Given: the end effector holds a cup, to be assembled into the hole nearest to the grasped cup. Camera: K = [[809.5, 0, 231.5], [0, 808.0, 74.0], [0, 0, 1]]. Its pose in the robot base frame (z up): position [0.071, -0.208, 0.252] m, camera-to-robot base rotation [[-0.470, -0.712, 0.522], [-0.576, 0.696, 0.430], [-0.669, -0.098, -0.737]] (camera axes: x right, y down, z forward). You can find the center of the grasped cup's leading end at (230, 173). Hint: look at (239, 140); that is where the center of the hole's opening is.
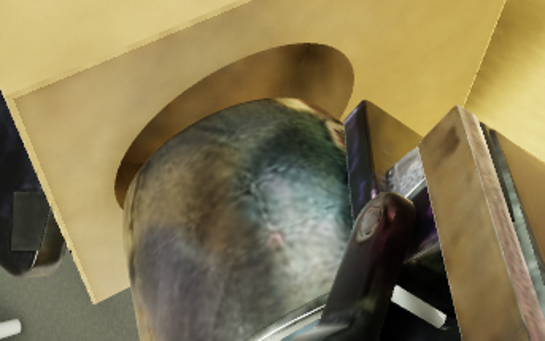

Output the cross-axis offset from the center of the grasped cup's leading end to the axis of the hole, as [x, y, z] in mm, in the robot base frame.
[0.0, -6.0, -2.4]
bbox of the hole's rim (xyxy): [114, 43, 353, 223]
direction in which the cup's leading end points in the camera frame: [-0.39, -0.70, 0.60]
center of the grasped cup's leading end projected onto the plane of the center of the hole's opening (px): (219, 155)
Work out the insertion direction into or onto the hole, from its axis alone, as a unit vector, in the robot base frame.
[1.00, 0.00, 0.00]
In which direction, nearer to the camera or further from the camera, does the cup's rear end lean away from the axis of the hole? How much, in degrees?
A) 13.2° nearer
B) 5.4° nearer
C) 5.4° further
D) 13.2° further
B
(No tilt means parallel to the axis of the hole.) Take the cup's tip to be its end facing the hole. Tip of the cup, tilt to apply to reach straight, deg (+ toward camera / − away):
5.4°
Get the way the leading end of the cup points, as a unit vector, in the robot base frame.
[0.99, 0.00, -0.11]
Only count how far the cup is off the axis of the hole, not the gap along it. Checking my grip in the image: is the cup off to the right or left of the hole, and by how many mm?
Left, 6.3 mm
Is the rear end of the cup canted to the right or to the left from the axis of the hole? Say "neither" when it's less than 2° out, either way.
left
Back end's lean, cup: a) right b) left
b
